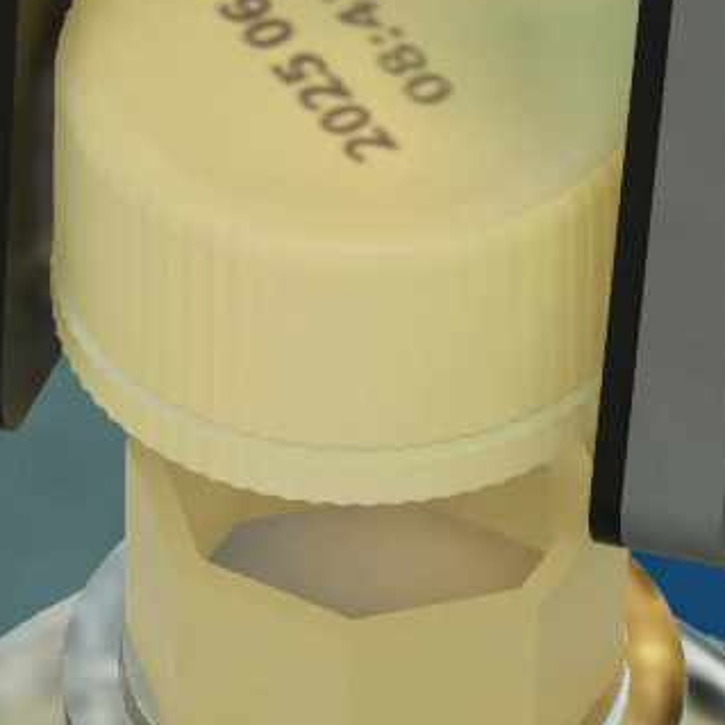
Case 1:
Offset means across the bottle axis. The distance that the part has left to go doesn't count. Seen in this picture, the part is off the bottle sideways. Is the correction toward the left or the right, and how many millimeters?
Toward the right, 1.2 mm
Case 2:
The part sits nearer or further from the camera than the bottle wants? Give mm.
Further, 2.1 mm.
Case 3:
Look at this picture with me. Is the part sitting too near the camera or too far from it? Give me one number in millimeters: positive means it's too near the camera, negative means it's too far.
-2.1 mm
